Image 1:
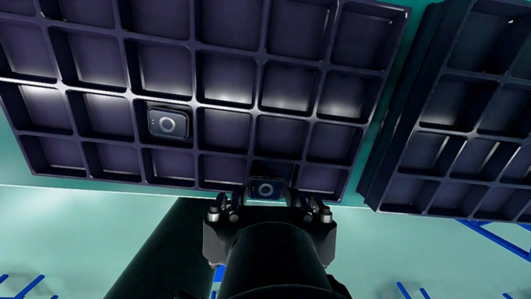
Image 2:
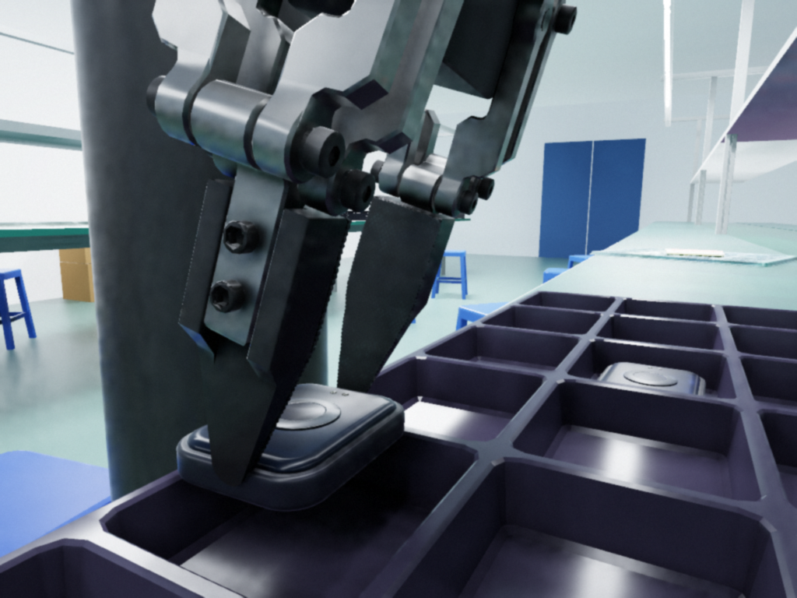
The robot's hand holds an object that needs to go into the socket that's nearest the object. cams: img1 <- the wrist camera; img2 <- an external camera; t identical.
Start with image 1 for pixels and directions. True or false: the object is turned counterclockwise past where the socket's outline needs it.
True
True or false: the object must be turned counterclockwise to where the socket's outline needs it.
False
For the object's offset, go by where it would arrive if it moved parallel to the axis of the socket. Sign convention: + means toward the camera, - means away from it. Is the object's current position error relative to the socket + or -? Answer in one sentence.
The error is -.
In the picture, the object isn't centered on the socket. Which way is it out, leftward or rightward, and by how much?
Leftward, 12 mm
